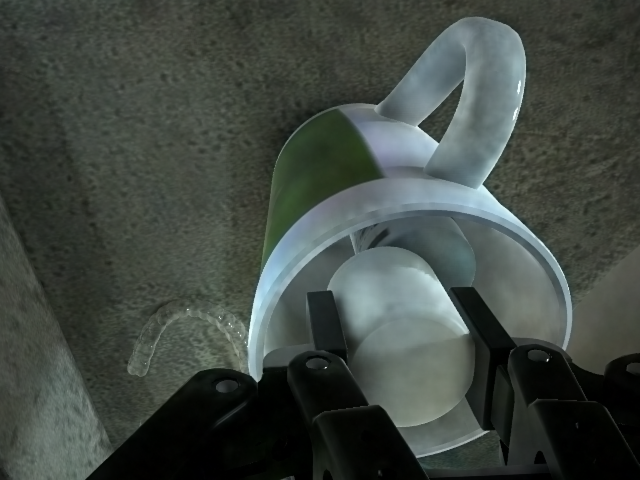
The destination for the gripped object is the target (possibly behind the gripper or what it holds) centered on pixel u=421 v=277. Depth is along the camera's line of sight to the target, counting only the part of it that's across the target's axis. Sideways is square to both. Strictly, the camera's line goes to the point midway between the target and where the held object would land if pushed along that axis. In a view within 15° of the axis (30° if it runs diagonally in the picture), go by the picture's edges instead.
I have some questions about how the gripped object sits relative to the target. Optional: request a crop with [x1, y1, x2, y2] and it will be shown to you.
[260, 160, 570, 470]
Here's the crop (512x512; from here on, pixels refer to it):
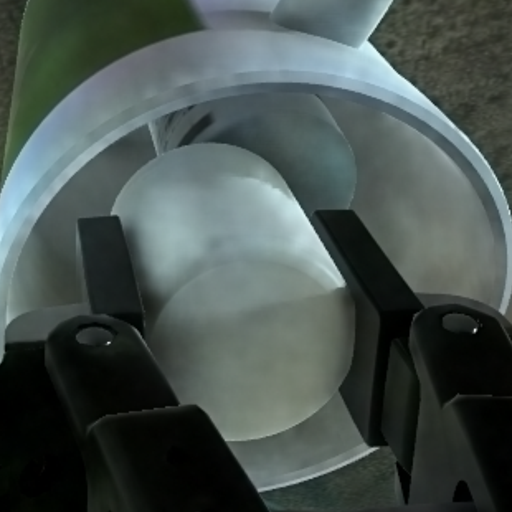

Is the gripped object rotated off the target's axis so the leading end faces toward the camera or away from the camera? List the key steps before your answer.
If it were straight, the gripped object would be seen about 38° from end-on
It's seen about 27° from end-on
Its rear end leans 38 - 27 = 11° toward the camera, so its leading end points away from the camera
So: away

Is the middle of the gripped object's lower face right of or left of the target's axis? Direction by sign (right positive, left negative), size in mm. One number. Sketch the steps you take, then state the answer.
Leading end at (201, 230), target at (266, 194)
Gap along the axis ≈ 4.8 mm
Pushed straight on, it lands at (197, 215)
Its miss has a component of 72.1 px left
Scale that way ≈ 5.44 px/mm
Offset = 72.1 / 5.44 = 13.3 mm
So: -13.3

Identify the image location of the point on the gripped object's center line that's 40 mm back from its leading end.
(246, 349)

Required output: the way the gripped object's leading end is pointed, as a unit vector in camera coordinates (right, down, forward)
[-0.06, -0.33, 0.94]

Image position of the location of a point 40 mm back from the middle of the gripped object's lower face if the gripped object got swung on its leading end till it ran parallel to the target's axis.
(254, 391)
